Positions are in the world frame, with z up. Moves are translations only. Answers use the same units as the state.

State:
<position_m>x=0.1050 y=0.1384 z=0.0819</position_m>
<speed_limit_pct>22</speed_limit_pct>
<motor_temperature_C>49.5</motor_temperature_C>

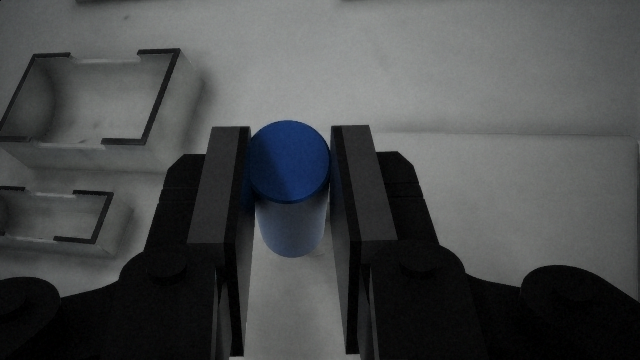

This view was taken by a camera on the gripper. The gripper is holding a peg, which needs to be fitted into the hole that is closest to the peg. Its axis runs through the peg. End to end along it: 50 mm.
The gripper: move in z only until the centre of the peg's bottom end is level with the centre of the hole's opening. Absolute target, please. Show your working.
Now at x=0.1050 y=0.1384 z=0.0819
Move by x=0.0000 y=0.0000 z=-0.0191
x: 0.1050 + 0.0000 = 0.1050
y: 0.1384 + 0.0000 = 0.1384
z: 0.0819 - 0.0191 = 0.0628
So: x=0.1050 y=0.1384 z=0.0628
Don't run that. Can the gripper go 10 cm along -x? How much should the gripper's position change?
x=-0.1000 y=0.0000 z=0.0000
